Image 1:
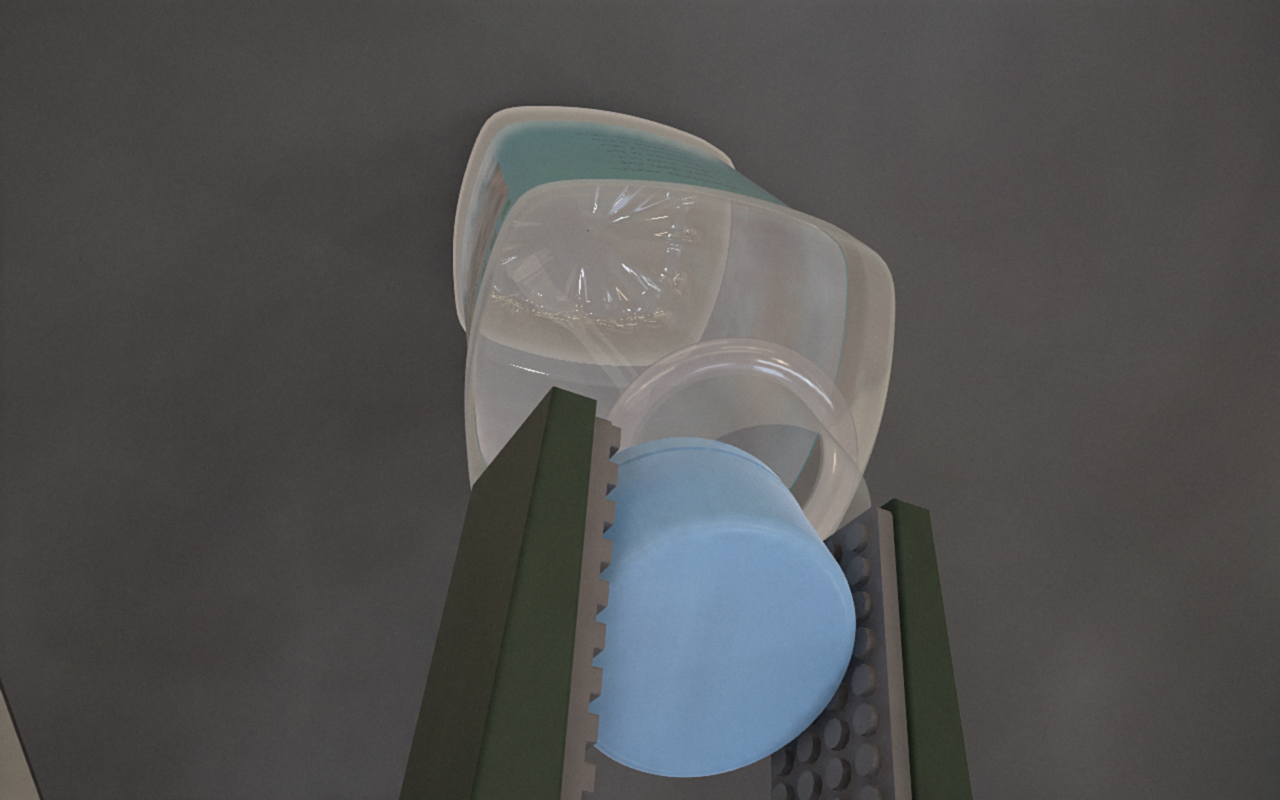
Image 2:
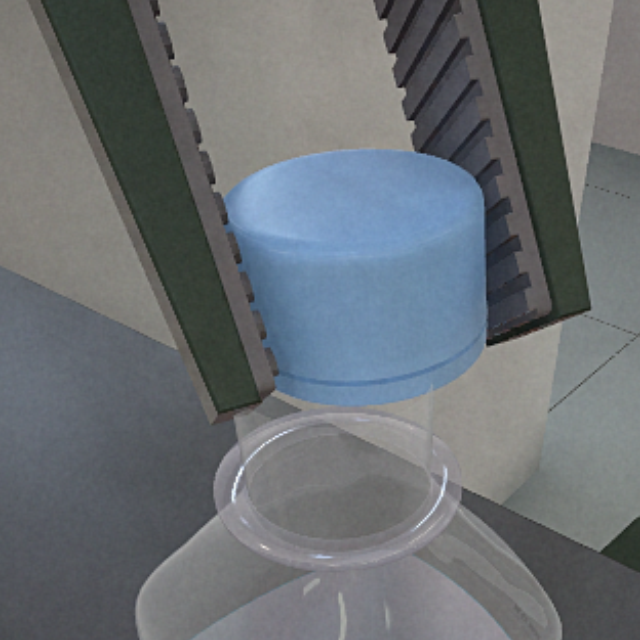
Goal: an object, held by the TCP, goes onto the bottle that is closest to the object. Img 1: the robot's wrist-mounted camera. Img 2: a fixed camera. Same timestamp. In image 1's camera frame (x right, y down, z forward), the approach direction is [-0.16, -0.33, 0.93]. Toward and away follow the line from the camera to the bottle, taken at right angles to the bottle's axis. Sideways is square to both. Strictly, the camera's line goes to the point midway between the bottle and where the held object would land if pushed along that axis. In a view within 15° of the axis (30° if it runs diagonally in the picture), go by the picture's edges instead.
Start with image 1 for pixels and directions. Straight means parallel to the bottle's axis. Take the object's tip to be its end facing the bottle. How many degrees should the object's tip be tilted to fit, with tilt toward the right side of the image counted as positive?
2°
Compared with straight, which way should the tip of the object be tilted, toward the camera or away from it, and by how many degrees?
Away from the camera, 4°
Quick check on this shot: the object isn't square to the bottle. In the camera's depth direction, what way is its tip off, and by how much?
Toward the camera, 4°
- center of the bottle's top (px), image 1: [728, 469]
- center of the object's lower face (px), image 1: [668, 562]
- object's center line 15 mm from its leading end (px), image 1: [703, 636]
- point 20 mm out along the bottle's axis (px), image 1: [770, 540]
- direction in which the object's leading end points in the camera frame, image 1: [-0.22, -0.38, 0.90]
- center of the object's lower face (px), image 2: [368, 339]
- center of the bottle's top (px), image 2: [339, 476]
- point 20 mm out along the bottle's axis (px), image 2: [330, 344]
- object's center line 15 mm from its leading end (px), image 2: [354, 225]
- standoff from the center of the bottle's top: 14.7 mm
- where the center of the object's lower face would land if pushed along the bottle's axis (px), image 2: [370, 430]
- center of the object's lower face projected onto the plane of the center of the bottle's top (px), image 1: [646, 508]
